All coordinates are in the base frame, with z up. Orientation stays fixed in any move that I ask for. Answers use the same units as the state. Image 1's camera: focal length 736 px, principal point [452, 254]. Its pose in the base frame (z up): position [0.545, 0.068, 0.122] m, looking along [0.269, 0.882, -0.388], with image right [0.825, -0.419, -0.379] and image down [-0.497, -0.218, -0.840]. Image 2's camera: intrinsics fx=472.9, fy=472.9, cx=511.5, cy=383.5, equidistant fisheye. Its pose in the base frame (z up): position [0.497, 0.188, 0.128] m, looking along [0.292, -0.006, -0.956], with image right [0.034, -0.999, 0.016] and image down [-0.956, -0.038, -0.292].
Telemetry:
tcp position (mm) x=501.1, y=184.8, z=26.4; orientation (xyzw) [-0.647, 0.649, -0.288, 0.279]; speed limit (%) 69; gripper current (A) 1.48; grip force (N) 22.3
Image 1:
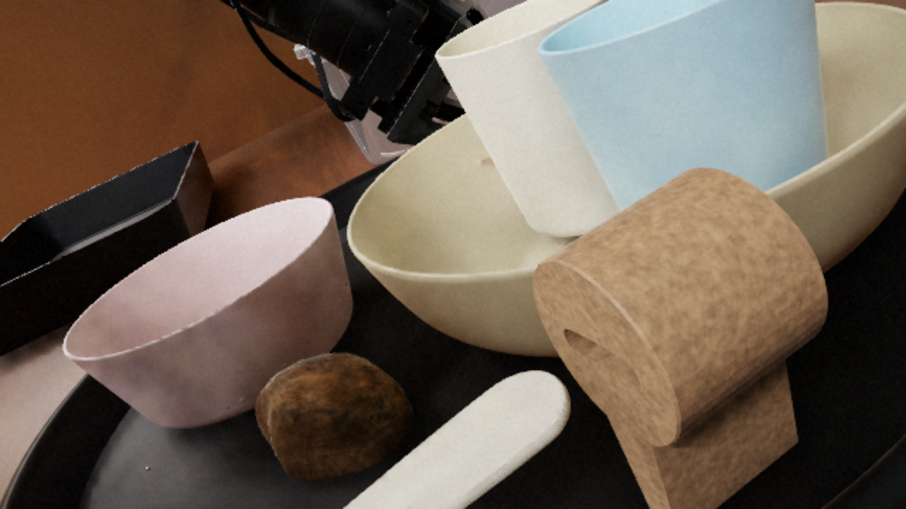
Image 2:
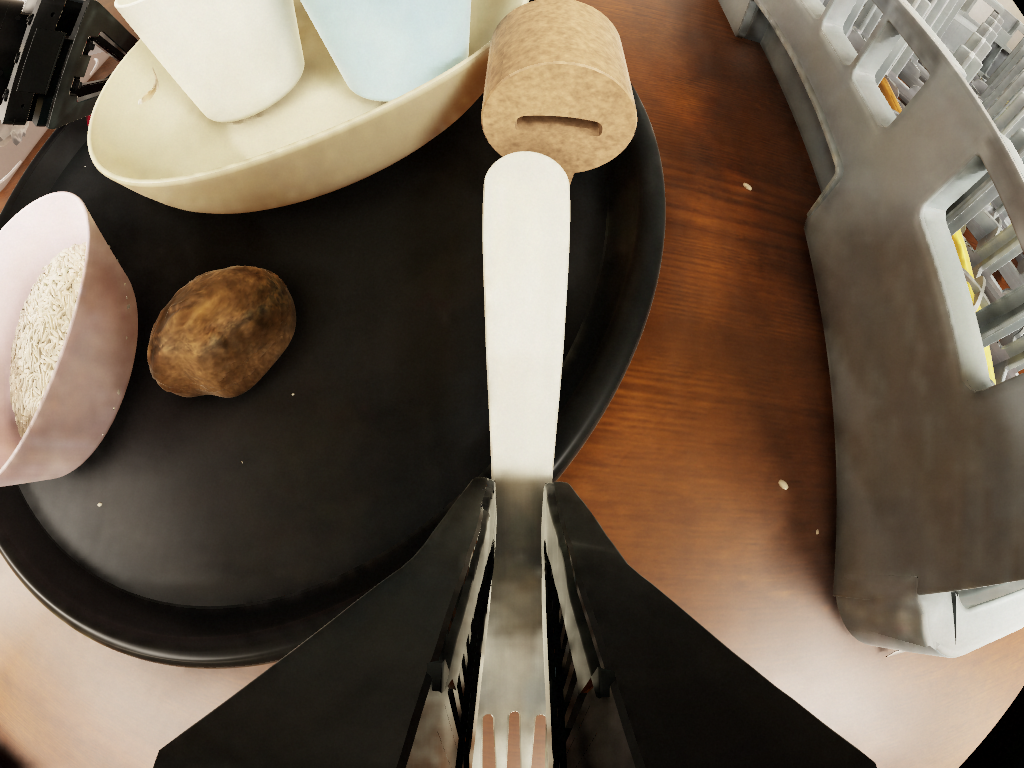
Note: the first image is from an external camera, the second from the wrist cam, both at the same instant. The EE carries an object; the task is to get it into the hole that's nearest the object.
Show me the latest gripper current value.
1.48 A
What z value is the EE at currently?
26.4
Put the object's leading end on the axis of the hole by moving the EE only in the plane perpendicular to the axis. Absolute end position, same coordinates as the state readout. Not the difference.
x=501.1, y=176.6, z=31.9
